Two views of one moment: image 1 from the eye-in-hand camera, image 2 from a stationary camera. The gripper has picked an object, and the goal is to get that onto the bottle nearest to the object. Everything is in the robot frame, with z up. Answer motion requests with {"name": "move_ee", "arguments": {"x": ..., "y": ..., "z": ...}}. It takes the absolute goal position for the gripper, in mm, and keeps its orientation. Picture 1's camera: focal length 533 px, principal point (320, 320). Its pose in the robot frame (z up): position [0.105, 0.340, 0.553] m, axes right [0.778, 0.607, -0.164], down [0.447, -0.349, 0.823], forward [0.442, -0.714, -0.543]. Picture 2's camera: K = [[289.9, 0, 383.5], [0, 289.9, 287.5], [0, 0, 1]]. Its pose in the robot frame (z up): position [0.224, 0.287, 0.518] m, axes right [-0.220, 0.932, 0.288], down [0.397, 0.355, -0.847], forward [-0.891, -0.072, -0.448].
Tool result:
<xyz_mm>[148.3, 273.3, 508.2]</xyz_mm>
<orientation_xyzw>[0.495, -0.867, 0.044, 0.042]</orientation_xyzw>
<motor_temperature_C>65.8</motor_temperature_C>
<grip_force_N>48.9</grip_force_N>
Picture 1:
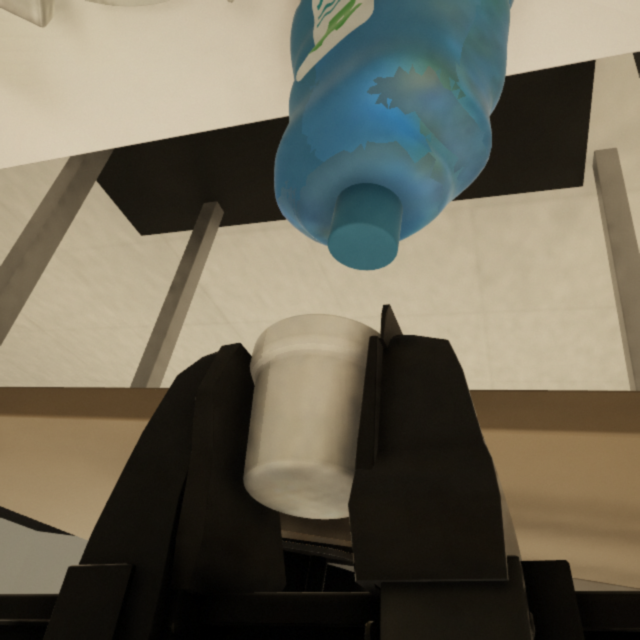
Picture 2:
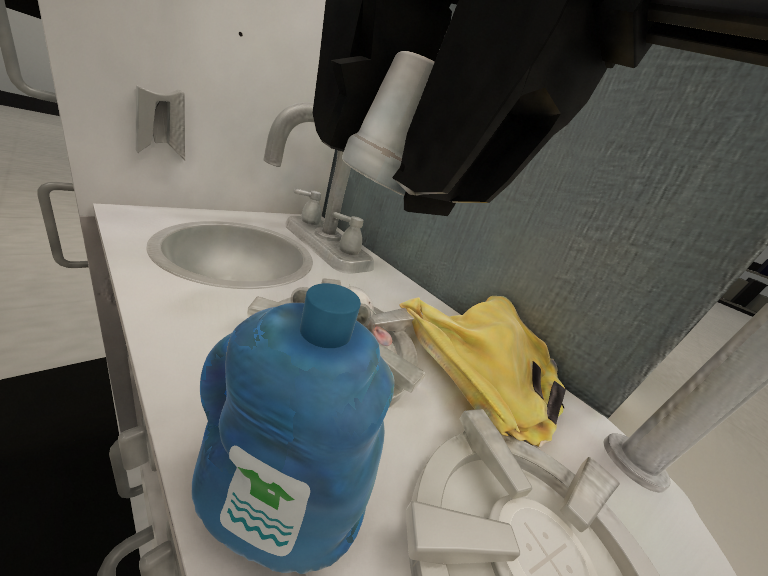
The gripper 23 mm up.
{"name": "move_ee", "arguments": {"x": 148.3, "y": 273.3, "z": 531.2}}
